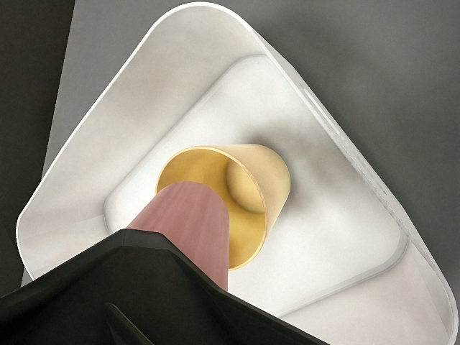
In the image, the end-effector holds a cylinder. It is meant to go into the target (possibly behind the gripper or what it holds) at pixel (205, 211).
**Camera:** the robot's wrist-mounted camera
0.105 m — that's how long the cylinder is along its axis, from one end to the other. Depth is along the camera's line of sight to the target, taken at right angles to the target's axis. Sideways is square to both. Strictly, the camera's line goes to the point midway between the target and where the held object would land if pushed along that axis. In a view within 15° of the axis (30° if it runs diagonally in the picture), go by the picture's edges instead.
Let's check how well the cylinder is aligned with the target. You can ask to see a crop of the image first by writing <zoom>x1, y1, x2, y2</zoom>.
<zoom>60, 60, 300, 300</zoom>
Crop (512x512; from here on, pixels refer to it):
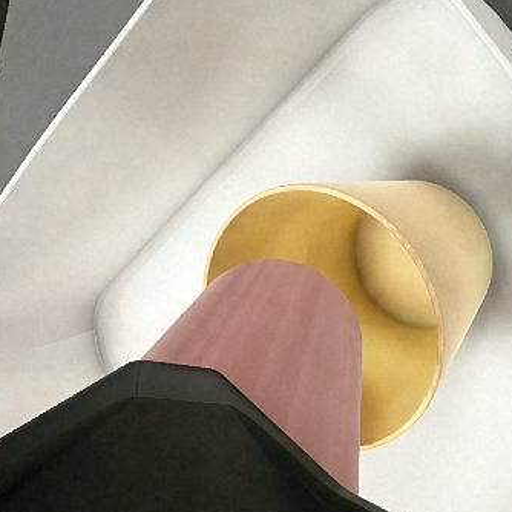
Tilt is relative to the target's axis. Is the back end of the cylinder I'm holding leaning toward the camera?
Yes.
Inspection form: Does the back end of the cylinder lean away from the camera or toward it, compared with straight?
The back end leans 24° toward the camera.
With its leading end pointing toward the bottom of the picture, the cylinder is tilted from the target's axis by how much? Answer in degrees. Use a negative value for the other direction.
-13
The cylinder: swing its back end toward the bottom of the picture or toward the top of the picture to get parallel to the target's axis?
Up
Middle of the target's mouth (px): (311, 323)
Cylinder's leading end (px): (274, 344)
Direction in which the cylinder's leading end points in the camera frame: [0.01, -0.19, 0.98]
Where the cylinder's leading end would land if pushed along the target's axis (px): (310, 321)
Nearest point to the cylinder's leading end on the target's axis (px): (275, 345)
